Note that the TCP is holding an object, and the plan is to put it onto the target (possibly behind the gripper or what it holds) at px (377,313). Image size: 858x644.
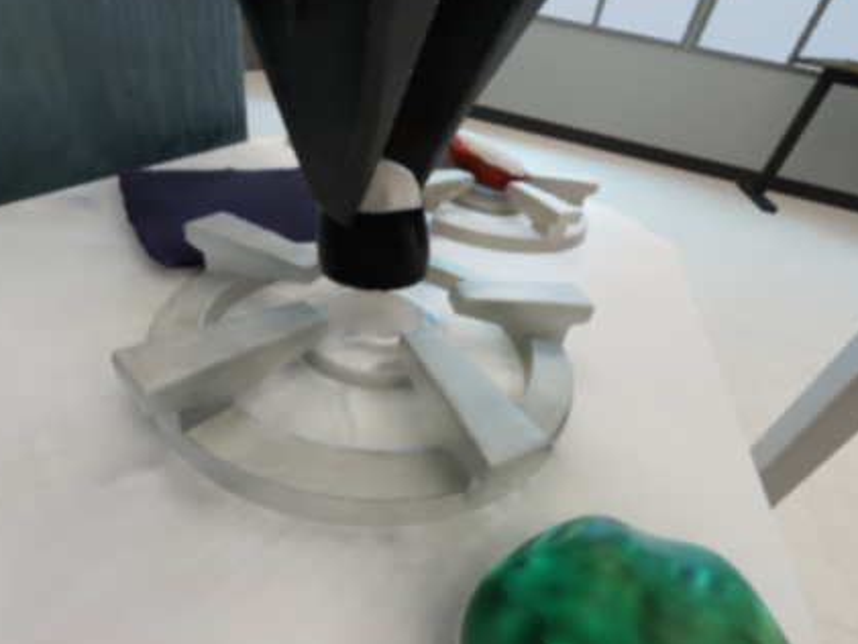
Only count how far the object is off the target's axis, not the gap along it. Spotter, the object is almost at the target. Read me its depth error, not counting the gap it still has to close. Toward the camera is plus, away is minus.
+5 mm

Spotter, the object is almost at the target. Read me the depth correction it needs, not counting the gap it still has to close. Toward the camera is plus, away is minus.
-5 mm

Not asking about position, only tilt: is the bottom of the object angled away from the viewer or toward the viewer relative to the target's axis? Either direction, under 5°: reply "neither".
toward

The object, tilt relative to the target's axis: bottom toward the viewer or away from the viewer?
toward

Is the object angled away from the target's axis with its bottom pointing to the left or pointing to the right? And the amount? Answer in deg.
6.0° right

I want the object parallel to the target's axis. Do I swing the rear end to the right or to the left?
right
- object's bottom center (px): (371, 271)
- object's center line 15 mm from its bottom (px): (370, 217)
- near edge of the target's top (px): (374, 347)
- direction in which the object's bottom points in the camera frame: [-0.05, 0.86, 0.50]
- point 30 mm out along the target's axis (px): (388, 222)
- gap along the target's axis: 17 mm
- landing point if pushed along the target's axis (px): (366, 320)
